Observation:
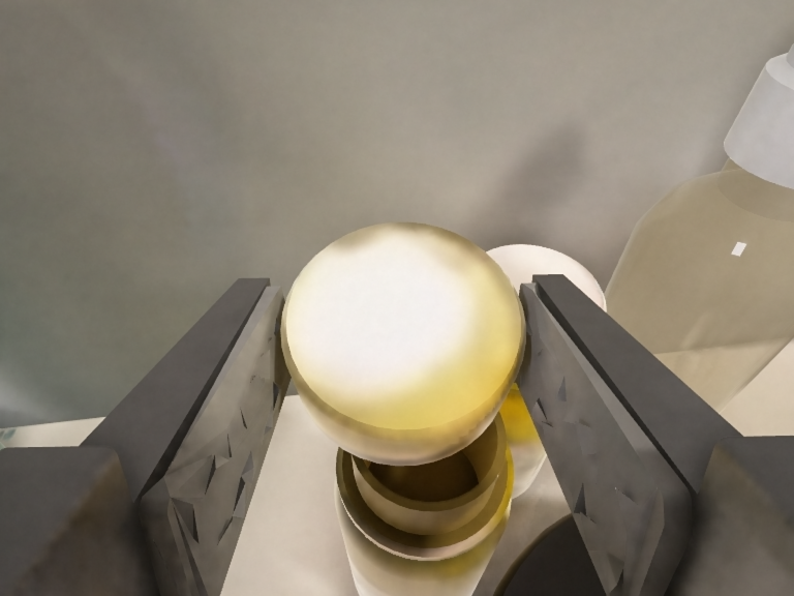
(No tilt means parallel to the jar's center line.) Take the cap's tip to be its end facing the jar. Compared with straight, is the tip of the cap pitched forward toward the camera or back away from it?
The tip is pitched back away from the camera.
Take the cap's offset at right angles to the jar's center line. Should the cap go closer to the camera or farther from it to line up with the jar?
Closer
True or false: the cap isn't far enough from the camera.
False
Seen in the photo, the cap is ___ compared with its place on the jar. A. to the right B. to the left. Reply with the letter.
B
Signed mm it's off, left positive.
4.7 mm
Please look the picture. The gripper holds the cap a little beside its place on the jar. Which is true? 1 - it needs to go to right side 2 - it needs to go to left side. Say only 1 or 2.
1
